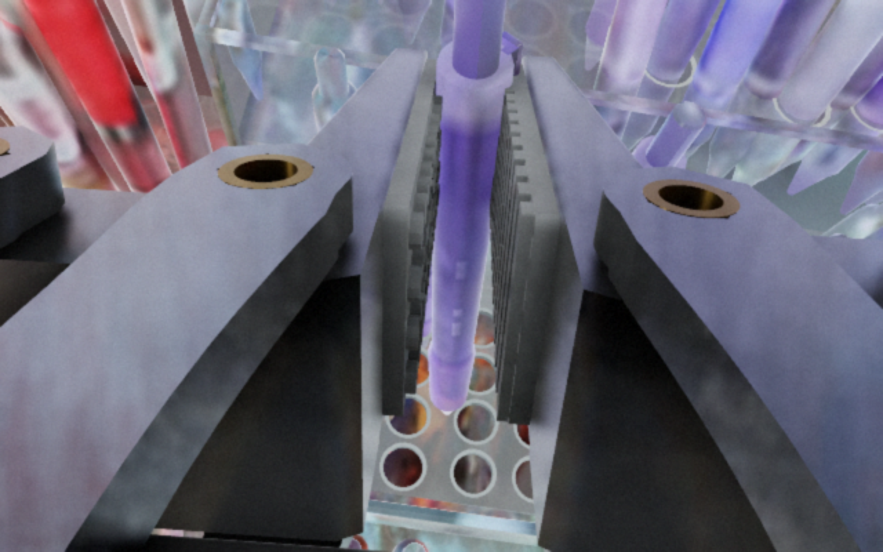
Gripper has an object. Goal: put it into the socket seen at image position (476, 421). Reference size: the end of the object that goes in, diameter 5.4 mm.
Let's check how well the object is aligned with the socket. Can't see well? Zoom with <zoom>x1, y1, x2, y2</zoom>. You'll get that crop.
<zoom>350, 340, 520, 510</zoom>
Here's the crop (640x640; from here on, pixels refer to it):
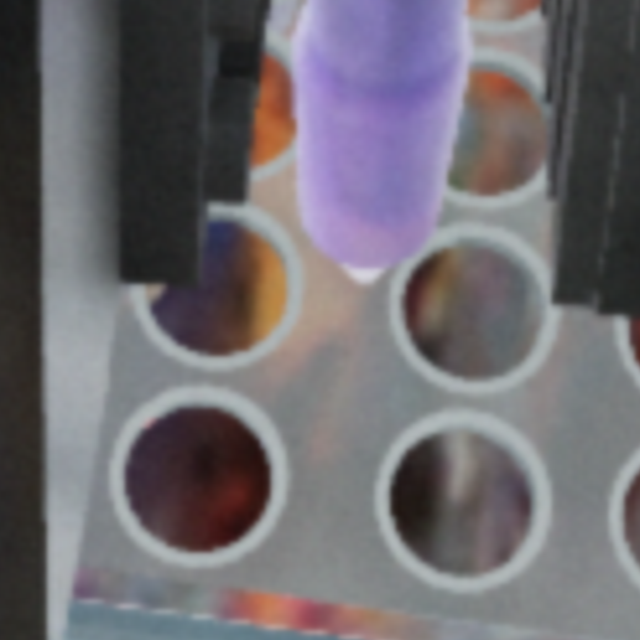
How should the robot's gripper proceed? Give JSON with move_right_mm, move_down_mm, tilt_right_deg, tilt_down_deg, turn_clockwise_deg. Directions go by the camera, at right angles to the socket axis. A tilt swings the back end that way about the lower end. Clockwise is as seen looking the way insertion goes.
{"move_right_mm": 9.3, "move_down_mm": 1.6, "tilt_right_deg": 4, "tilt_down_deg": 7, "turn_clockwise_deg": 0}
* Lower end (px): (363, 274)
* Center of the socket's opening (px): (474, 307)
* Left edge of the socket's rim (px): (402, 306)
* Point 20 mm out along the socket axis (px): (513, 253)
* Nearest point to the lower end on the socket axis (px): (482, 296)
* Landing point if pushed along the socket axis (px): (358, 285)
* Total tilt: 8°
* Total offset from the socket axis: 9.4 mm
